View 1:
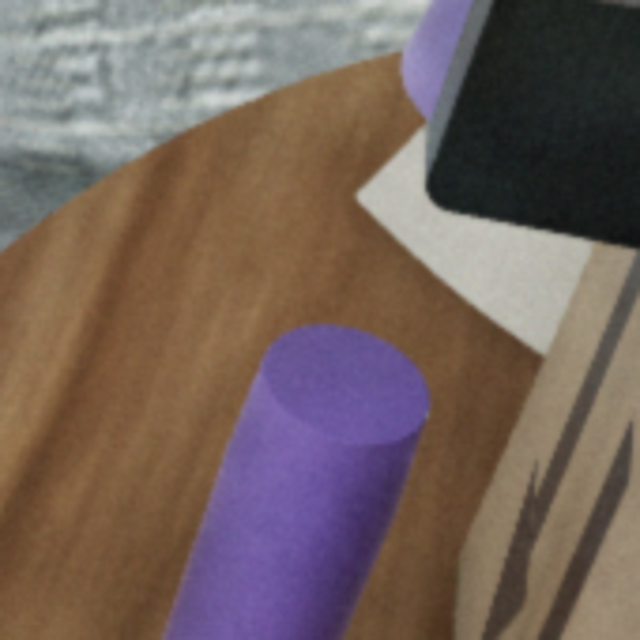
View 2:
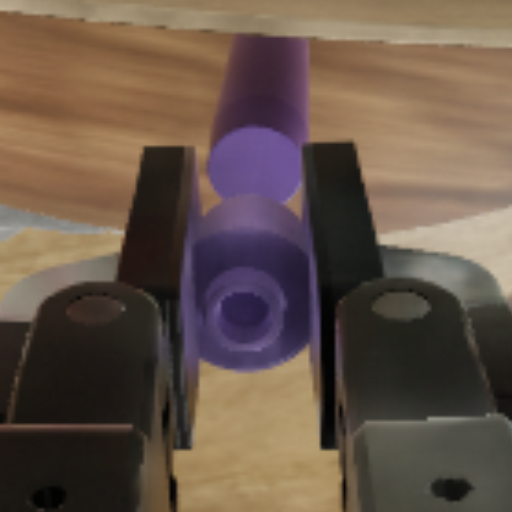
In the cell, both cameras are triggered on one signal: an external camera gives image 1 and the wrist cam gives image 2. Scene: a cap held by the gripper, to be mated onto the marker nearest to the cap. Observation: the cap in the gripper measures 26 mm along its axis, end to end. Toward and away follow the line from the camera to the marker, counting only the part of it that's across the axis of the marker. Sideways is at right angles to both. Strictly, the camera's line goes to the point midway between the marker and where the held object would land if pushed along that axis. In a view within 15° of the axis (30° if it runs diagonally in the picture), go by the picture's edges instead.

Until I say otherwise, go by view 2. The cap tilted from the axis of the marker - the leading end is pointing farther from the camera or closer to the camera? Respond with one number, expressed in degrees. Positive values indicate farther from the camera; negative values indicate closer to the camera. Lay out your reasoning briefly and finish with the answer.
Leading end at (250, 249)
20 mm back along its center line: (248, 298)
If it were straight, that would be at (246, 328)
The difference has a component of 28.1 px closer to the camera
At about 7.1 px/mm, that's 28.1 / 7.1 = 4.0 mm
Its back end leans asin(4.0 / 20) = 12° that way, so its leading end points farther from the camera
Answer: +12

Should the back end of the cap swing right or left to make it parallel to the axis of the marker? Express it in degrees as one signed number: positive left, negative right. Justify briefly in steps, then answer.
Leading end at (250, 249)
20 mm back along its center line: (248, 298)
If it were straight, that would be at (246, 328)
The difference has a component of 0.2 px right
At about 8.68 px/mm, that's 0.2 / 8.68 = 0.0 mm
Its back end leans asin(0.0 / 20) = 0° that way
Answer: 0

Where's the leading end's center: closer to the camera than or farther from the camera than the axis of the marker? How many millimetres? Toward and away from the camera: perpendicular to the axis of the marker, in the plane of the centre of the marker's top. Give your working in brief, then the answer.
View 2: leading end at (250, 249), marker at (255, 170)
View 1: leading end at (485, 105), marker at (347, 382)
Let g be the gap along the axis, d the offset away from view 2's camera, and s the offset to the right in view 2
s ≈ -0.1 mm
In view 2 it looks 10.9 mm out along the axis: 0.41 g + 0.91 d = 10.9
In view 1 it looks 24.5 mm out along the axis: 0.76 g - 0.08 d - 0.64 s = 24.5
Solving: g = 31.9 mm, d = -2.4 mm
Answer: 2.4 mm closer
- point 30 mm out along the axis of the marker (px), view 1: (449, 115)
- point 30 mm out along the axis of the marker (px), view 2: (250, 258)
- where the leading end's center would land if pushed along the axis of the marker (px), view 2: (256, 156)
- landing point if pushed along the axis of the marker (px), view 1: (372, 389)
